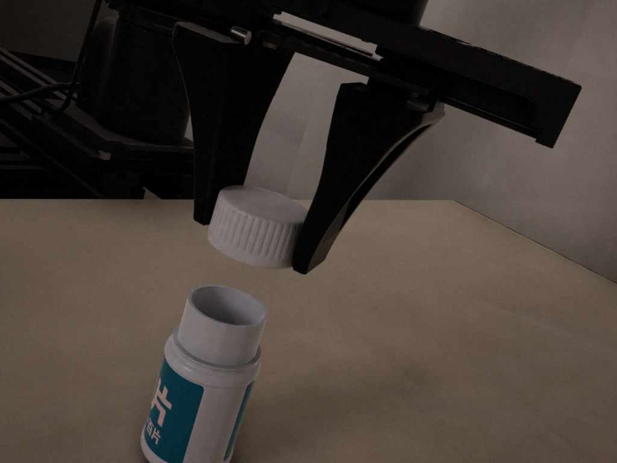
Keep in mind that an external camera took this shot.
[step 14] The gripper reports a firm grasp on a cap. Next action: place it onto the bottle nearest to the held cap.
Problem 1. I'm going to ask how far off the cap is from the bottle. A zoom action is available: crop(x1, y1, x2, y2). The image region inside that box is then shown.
crop(140, 160, 360, 380)
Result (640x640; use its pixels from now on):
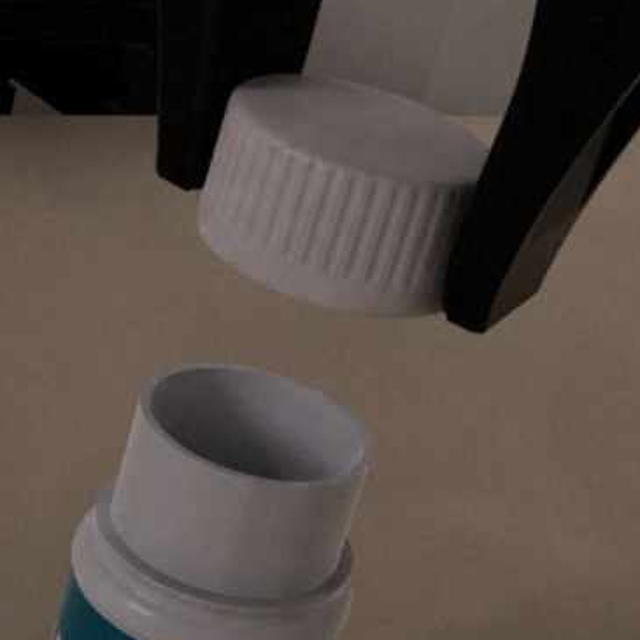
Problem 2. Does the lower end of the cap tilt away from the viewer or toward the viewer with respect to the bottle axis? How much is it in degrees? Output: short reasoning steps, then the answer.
Lower end at (331, 253)
10 mm back along its center line: (352, 183)
If it were straight, that would be at (352, 183)
The difference has a component of 0.2 px toward the viewer
At about 2.59 px/mm, that's 0.2 / 2.59 = 0.1 mm
Its top leans asin(0.1 / 10) = 1° that way, so its lower end points away from the viewer
So: 1 degree away
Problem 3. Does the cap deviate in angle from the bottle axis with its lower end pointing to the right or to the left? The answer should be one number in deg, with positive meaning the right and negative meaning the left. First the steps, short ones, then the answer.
Lower end at (331, 253)
10 mm back along its center line: (352, 183)
If it were straight, that would be at (352, 183)
The difference has a component of 0.0 px to the left
At about 7.86 px/mm, that's 0.0 / 7.86 = 0.0 mm
Its top leans asin(0.0 / 10) = 0° that way
So: 0
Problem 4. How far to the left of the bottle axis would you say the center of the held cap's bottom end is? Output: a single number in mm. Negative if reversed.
-2.8
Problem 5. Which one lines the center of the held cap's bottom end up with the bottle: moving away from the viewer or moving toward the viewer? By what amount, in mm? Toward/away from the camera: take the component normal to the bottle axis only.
7.2 mm toward
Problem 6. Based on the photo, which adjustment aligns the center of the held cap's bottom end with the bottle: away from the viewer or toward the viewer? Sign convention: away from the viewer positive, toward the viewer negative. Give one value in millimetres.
-7.2
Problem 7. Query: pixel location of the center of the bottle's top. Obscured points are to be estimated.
(258, 421)
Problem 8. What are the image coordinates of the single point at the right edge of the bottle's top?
(373, 454)
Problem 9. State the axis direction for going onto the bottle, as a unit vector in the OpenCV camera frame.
[-0.30, 0.90, 0.32]
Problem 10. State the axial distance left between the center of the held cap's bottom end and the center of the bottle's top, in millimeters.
22.5
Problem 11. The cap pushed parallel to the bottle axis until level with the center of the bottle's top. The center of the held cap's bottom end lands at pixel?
(285, 403)
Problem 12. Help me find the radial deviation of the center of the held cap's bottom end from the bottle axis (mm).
7.7
